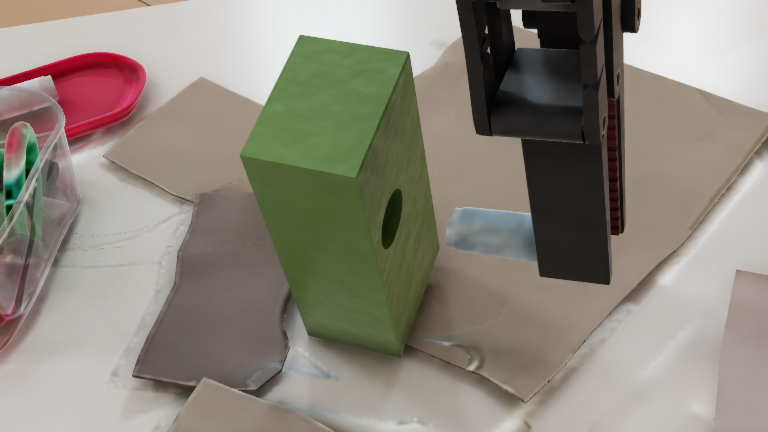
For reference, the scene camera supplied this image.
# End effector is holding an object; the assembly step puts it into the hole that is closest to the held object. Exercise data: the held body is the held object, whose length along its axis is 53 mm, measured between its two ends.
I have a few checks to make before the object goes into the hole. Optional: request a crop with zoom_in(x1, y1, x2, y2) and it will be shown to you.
zoom_in(320, 100, 540, 320)
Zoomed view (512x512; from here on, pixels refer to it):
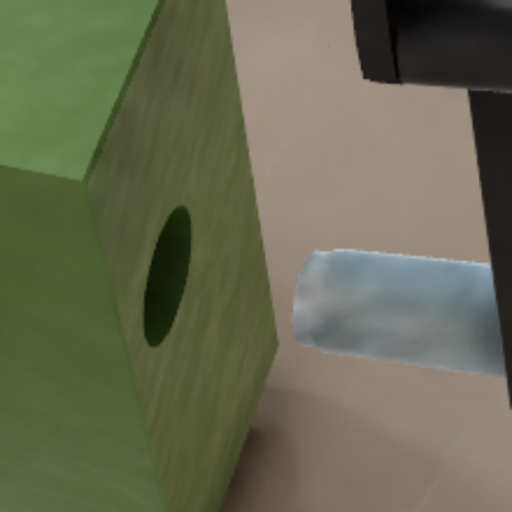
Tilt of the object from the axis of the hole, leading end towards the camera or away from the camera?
away
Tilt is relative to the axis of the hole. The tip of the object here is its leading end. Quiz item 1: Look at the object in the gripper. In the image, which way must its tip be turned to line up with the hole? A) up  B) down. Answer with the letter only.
A
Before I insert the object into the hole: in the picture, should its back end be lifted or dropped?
Dropped
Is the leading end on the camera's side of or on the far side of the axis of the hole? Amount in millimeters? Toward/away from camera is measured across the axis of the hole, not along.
1 mm to the camera's side
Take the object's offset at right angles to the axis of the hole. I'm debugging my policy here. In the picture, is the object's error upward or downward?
Upward
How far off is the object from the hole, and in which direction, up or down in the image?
1 mm up
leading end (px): (305, 297)
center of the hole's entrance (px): (168, 276)
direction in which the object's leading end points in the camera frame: [-0.93, -0.11, 0.36]
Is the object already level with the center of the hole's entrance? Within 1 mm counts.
no
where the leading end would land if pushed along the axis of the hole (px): (166, 269)
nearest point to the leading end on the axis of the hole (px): (305, 304)
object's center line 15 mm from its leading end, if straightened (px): (403, 317)
